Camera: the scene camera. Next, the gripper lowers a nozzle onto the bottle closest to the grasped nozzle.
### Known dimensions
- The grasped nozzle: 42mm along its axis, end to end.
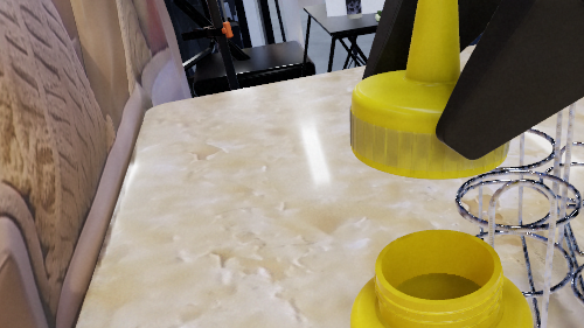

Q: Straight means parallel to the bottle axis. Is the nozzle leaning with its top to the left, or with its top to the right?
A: Top to the right
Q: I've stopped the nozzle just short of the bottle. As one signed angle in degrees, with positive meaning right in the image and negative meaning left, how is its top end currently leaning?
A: 6°
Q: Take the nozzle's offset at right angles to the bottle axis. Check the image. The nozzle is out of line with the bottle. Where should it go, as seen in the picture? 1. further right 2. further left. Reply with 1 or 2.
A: 1
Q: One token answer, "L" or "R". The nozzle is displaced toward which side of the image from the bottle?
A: L
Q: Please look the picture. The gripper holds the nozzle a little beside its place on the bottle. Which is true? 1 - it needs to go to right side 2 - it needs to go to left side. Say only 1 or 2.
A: 1
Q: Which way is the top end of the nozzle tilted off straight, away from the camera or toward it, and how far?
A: Away from the camera, 2 degrees
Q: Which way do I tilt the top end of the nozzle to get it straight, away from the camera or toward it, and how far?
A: Toward the camera, 2 degrees
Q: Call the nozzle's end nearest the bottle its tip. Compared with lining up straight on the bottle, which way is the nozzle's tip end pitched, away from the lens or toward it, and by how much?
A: Toward the lens, 2°
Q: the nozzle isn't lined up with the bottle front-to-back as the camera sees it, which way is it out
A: back, away from the camera
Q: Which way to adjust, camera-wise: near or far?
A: Near.
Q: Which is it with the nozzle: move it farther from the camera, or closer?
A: Move it closer to the camera, 18 mm.
